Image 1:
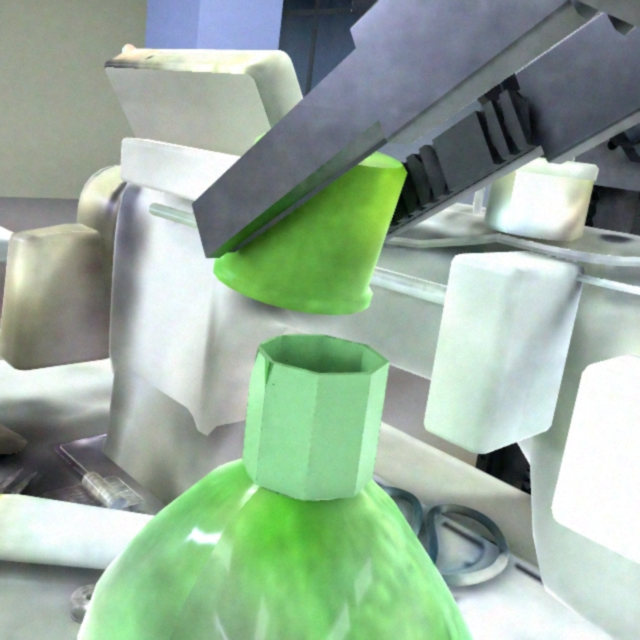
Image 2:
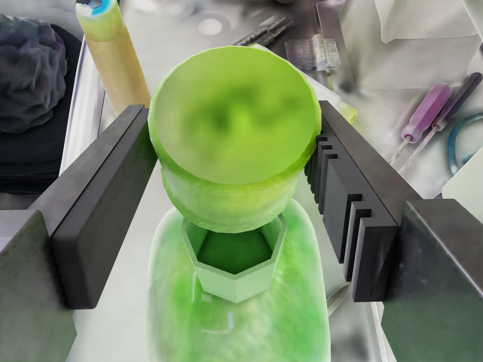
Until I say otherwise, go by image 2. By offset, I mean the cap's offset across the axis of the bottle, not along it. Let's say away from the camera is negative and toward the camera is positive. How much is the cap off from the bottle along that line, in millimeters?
-12.1 mm
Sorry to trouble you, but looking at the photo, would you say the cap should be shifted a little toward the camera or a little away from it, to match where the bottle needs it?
toward
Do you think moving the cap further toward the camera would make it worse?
No
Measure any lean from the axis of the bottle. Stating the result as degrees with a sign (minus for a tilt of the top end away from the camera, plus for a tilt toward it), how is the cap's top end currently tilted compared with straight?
+9°
